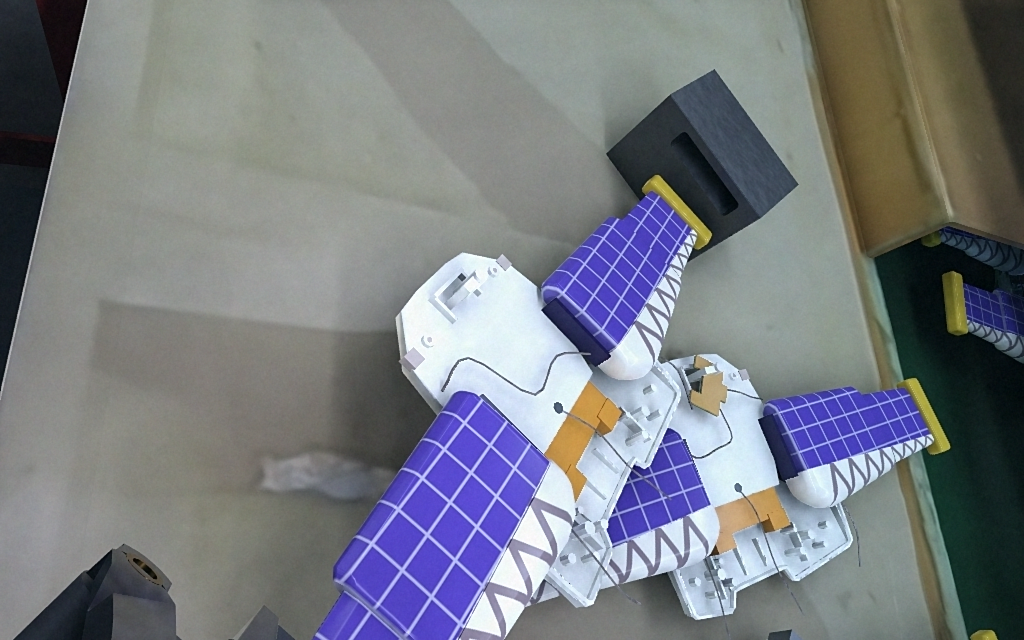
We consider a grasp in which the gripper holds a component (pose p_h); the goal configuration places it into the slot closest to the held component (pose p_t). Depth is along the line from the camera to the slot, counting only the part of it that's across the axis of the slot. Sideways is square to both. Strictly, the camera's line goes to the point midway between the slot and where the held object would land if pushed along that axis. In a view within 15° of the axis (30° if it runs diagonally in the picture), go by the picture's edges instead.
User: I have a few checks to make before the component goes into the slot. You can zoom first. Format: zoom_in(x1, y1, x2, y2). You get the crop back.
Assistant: zoom_in(320, 20, 760, 460)
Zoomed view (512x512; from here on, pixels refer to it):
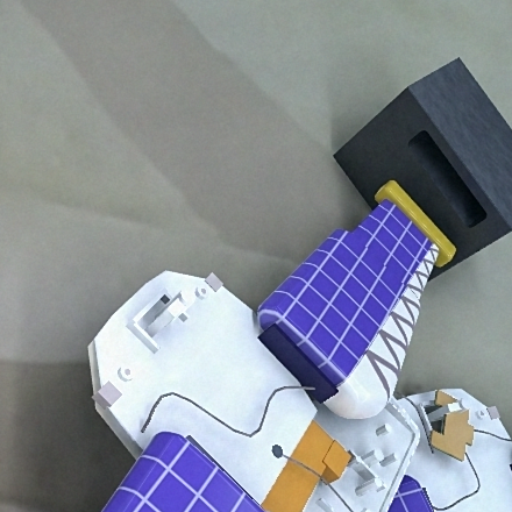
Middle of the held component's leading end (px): [418, 218]
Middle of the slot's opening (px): [446, 179]
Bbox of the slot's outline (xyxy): [405, 127, 489, 229]
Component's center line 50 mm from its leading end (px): [383, 274]
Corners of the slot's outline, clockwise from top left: [405, 143], [424, 127], [489, 216], [468, 229]
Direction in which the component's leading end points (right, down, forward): [0.43, -0.53, 0.73]
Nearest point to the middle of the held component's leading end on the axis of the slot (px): [437, 186]
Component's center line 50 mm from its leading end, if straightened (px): [350, 270]
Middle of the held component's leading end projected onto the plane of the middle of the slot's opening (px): [428, 211]
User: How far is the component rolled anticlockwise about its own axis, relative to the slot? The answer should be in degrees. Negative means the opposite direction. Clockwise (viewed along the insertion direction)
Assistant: 1
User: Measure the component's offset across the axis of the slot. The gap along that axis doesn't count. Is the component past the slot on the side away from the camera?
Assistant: Yes
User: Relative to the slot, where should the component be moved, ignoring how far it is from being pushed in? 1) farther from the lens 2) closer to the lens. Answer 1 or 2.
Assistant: 2
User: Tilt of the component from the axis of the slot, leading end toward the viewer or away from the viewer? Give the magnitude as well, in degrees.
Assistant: Away, 12 degrees
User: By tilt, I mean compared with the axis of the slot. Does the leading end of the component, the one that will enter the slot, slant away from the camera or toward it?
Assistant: away
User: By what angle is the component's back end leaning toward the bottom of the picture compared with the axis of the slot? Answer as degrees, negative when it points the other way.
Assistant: 10
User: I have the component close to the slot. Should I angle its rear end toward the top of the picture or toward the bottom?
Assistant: Top
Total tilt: 16 degrees
